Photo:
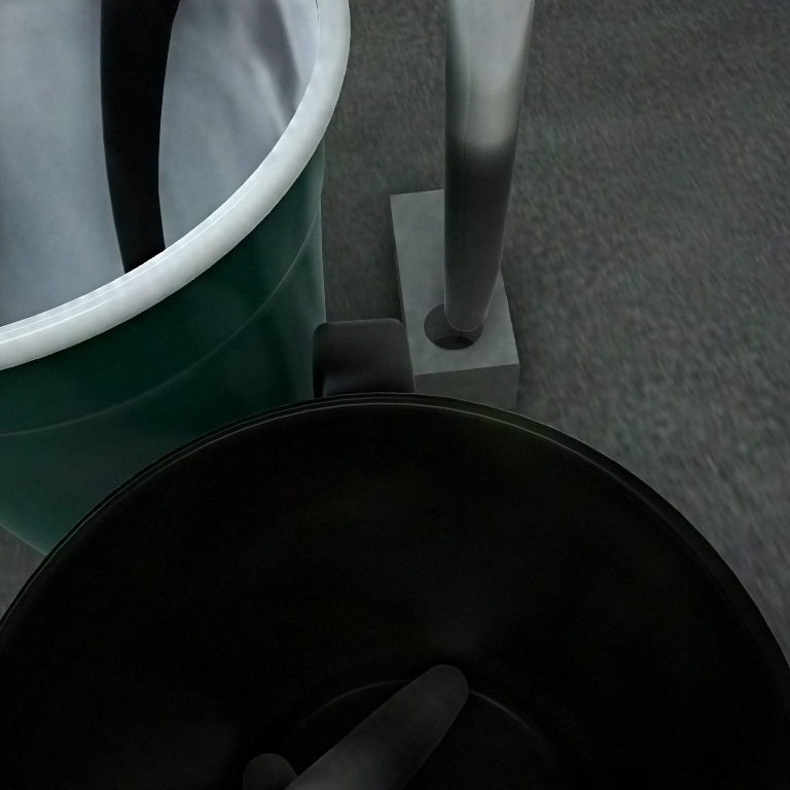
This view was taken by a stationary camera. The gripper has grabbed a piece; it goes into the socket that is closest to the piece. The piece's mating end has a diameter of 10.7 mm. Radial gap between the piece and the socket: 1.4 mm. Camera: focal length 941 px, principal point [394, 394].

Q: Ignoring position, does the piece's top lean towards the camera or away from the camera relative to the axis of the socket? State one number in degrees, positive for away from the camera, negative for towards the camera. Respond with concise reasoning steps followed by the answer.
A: If it were straight, the piece would be seen about 35° from end-on
It's seen about 29° from end-on
Its top leans 35 - 29 = 6° towards the camera, so its lower end points away from the camera
Answer: -6
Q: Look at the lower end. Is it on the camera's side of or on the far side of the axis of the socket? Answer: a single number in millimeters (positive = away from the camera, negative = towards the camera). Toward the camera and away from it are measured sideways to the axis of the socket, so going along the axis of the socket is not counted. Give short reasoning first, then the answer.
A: Lower end at [465, 315], socket at [453, 325]
Gap along the axis ≈ 2.6 mm
Pushed straight in, it lands at [464, 322]
Its miss has a component of 3.4 px away from the camera
Scale that way ≈ 3.63 px/mm
Offset = 3.4 / 3.63 = 0.9 mm
Answer: +0.9
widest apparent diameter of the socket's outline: 59 px
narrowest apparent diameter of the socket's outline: 48 px
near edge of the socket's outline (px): [453, 350]
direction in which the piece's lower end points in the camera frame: [0.01, 0.41, 0.91]
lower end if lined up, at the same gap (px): [453, 319]
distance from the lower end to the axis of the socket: 2.7 mm
